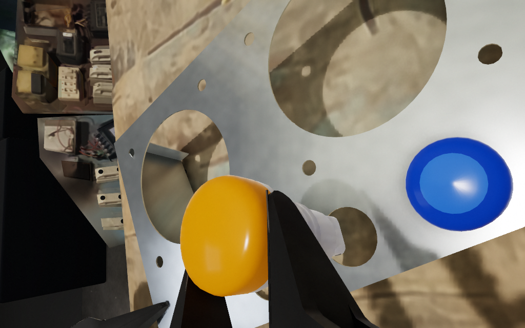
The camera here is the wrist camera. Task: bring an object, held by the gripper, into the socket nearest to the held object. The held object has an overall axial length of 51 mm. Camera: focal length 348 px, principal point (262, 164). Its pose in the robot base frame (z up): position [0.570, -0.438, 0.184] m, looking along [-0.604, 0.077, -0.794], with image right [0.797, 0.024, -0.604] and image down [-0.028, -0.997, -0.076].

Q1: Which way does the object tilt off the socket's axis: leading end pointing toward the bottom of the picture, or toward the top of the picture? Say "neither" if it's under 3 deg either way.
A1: Down
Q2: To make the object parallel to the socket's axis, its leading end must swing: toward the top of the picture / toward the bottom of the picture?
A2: Up
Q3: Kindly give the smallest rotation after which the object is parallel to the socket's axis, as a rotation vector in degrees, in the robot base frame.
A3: [7, 4, 0]
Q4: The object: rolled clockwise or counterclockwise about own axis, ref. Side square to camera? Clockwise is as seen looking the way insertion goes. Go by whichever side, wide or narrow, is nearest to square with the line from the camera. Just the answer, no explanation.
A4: Counterclockwise
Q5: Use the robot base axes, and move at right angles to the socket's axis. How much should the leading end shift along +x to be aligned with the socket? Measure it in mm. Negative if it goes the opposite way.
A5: 0
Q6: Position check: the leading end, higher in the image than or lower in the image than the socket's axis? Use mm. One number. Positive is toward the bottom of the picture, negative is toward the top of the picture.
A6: 0
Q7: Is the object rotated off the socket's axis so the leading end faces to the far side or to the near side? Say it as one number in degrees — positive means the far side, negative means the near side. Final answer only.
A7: -2
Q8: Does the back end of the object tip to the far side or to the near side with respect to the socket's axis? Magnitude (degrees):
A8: Far side, 2 deg
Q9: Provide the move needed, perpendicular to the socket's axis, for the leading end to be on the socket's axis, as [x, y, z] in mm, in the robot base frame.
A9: [0.3, -0.4, 0.0]
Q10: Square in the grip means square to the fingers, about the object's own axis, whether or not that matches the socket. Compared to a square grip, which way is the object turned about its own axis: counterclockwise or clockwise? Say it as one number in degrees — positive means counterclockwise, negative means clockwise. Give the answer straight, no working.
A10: -11
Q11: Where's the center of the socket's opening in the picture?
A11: (348, 236)
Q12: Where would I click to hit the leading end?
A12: (325, 240)
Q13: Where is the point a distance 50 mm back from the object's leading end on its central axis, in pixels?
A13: (208, 232)
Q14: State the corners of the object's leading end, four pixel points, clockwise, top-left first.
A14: (304, 229), (339, 216), (349, 252), (312, 262)
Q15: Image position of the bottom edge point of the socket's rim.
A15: (356, 266)
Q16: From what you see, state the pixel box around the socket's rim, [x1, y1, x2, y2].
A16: [321, 206, 377, 267]
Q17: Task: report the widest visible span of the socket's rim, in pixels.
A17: 61 px
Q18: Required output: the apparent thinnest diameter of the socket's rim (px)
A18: 54 px
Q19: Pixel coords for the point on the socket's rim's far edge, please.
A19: (322, 242)
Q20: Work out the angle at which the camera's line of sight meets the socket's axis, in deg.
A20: 24 deg
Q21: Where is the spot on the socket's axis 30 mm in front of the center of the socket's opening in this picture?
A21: (306, 245)
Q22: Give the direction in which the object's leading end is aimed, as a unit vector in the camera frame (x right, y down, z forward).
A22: [0.65, 0.19, 0.74]
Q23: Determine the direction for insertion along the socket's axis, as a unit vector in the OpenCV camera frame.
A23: [0.60, 0.08, 0.79]
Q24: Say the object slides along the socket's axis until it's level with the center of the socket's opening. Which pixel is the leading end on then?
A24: (347, 235)
